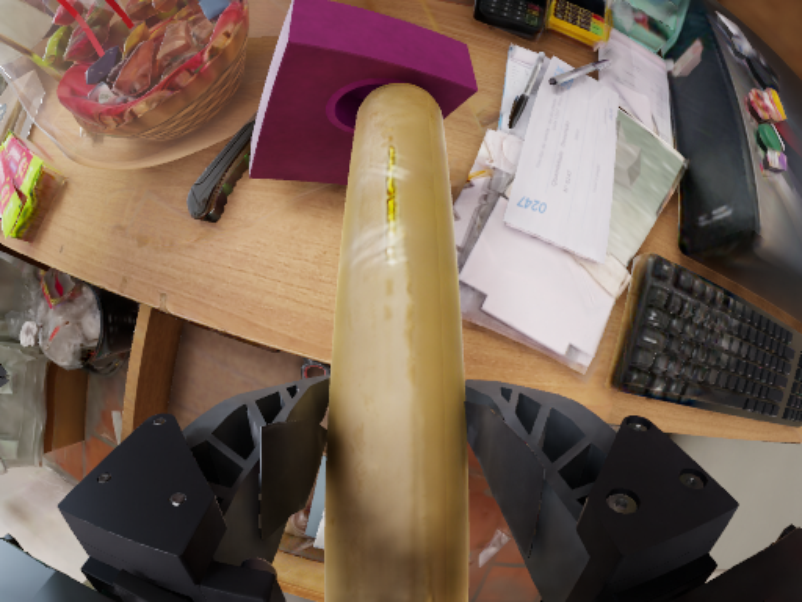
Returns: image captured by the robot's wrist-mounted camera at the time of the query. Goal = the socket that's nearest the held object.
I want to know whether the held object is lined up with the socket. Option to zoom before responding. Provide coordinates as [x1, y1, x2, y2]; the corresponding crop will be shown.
[160, 0, 570, 410]
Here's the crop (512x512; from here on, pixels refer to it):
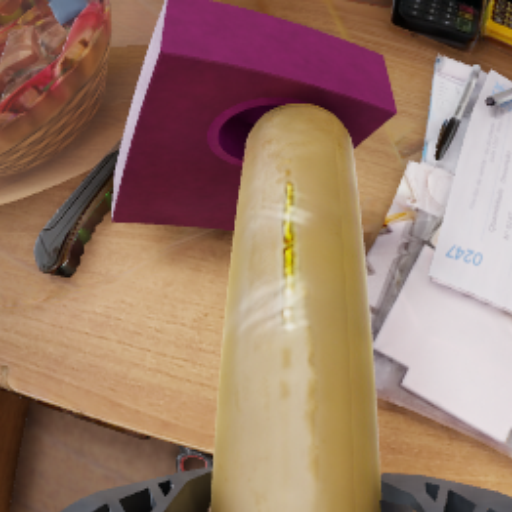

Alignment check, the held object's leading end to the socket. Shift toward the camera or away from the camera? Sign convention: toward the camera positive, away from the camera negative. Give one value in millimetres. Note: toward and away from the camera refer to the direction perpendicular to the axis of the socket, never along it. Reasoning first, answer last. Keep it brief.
Leading end at (299, 143), socket at (270, 136)
Gap along the axis ≈ 9.0 mm
Pushed straight in, it lands at (297, 126)
Its miss has a component of 7.8 px toward the camera
Scale that way ≈ 1.32 px/mm
Offset = 7.8 / 1.32 = 5.9 mm
Answer: -5.9

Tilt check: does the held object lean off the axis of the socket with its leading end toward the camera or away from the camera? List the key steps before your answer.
If it were straight, the held object would be seen about 56° from end-on
It's seen about 37° from end-on
Its rear end leans 56 - 37 = 19° toward the camera, so its leading end points away from the camera
Answer: Away

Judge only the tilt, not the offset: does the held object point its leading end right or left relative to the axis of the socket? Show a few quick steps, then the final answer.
Leading end at (299, 143)
50 mm back along its center line: (298, 230)
If it were straight, that would be at (309, 254)
The difference has a component of 10.7 px left
At about 2.82 px/mm, that's 10.7 / 2.82 = 3.8 mm
Its rear end leans asin(3.8 / 50) = 4° that way, so its leading end points right
Answer: Right

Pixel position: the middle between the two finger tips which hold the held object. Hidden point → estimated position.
(294, 499)

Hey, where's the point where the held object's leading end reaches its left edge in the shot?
(250, 145)

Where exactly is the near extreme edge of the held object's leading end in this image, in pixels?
(298, 103)

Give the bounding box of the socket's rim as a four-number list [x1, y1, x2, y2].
[217, 104, 323, 163]

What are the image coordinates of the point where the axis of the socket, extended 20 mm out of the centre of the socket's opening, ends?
(273, 174)

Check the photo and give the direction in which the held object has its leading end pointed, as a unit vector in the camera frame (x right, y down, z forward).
[0.00, -0.92, 0.40]

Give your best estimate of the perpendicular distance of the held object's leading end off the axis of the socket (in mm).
13.1 mm
